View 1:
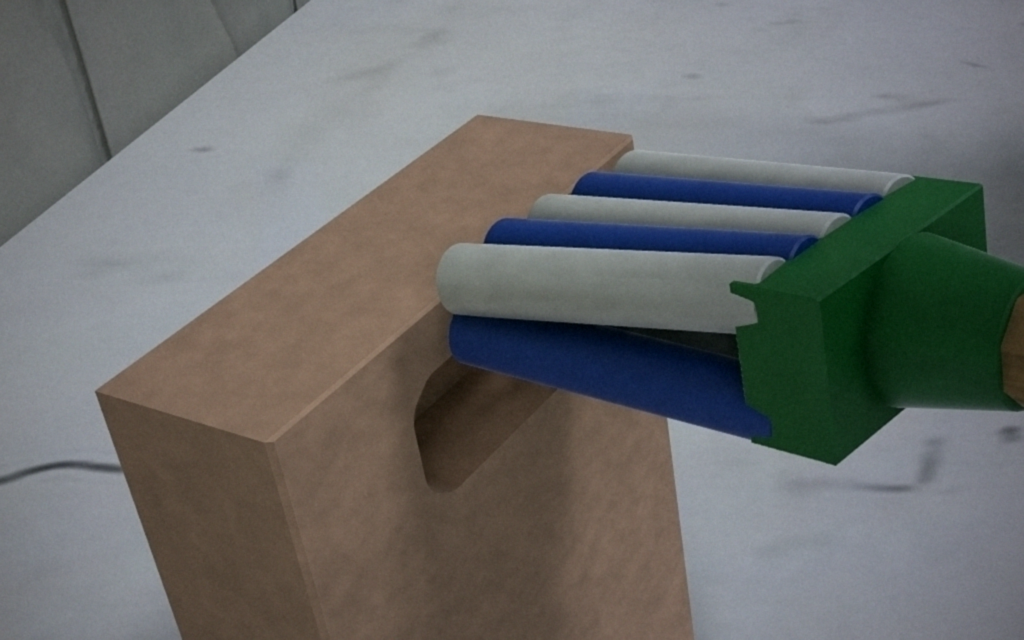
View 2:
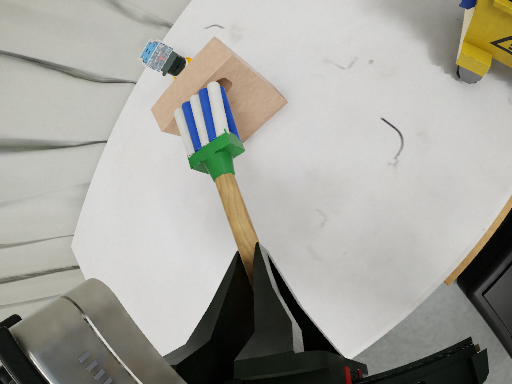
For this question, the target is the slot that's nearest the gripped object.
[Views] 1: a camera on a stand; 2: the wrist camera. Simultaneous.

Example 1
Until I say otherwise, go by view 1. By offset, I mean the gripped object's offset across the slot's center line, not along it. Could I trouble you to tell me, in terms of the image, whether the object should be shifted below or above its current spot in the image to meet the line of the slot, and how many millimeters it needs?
Below, 17 mm

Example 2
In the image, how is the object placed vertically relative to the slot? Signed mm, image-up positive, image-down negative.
+17 mm

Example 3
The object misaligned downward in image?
No

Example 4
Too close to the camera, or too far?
Too close.

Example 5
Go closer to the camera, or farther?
Farther.

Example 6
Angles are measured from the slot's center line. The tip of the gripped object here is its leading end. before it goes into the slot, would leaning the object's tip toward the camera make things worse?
no

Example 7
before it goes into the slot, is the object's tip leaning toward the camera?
no

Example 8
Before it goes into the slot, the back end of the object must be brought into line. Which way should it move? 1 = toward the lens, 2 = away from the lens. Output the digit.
2

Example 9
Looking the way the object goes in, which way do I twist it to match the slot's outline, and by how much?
Counterclockwise, 4°

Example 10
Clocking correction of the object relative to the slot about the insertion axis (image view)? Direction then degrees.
CCW 4 deg
